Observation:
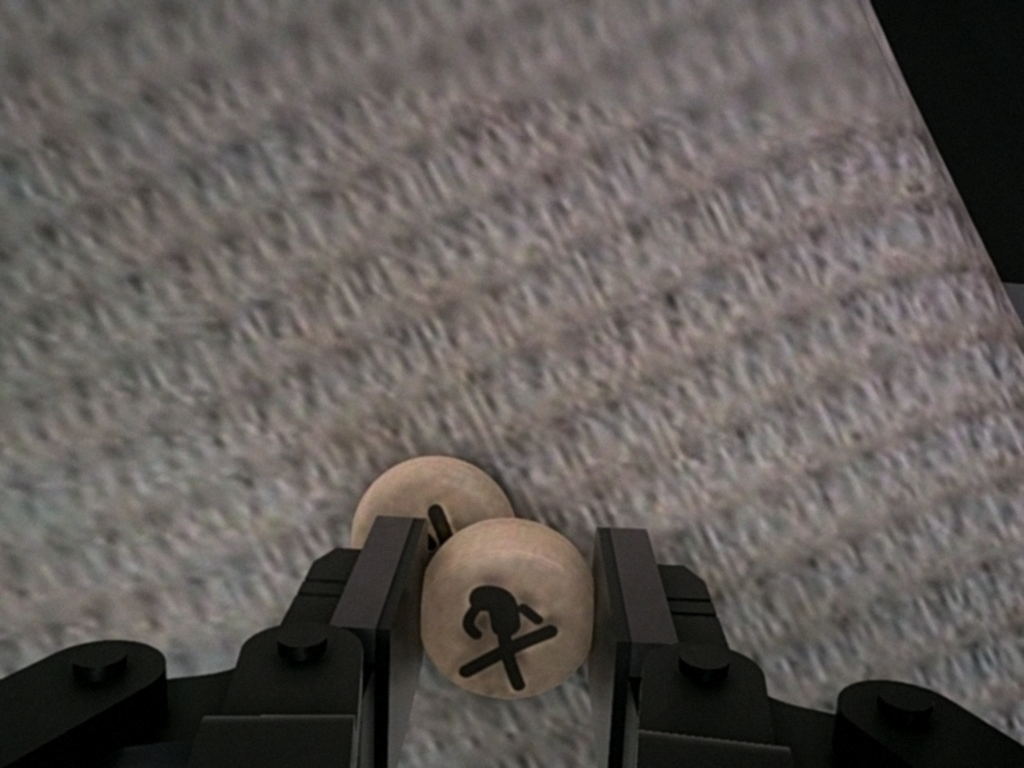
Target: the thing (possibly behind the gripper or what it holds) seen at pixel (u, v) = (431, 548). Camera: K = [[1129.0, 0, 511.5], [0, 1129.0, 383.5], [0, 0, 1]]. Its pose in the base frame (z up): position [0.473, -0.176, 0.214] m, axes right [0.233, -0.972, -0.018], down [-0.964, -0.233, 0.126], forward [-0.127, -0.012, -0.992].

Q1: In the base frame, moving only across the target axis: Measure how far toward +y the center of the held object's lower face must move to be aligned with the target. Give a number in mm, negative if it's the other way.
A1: 12.2
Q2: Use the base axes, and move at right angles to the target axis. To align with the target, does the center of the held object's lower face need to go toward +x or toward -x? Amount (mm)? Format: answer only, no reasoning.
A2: 1.5 mm +x
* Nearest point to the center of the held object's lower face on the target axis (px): (428, 557)
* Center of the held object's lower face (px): (509, 587)
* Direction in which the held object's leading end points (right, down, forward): [0.03, -0.37, 0.93]
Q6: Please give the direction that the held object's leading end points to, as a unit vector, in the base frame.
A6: [0.25, 0.05, -0.97]
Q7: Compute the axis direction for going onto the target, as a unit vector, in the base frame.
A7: [0.00, 0.00, -1.00]
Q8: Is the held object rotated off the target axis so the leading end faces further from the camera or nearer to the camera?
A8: Nearer
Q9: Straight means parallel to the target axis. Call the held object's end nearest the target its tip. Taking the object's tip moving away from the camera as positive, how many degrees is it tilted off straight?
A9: -15°
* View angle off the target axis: 16°
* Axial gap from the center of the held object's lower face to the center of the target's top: 5.1 mm
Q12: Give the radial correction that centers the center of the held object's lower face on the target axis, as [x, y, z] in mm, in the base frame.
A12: [1.5, 12.2, 0.0]
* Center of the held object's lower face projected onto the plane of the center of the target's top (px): (509, 576)
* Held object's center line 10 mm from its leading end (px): (506, 627)
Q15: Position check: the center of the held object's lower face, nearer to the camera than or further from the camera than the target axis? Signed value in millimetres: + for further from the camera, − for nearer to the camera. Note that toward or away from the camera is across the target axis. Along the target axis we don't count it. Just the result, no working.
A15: 2.0
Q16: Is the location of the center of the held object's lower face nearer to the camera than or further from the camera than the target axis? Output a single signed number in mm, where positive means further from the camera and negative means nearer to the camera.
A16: 2.0
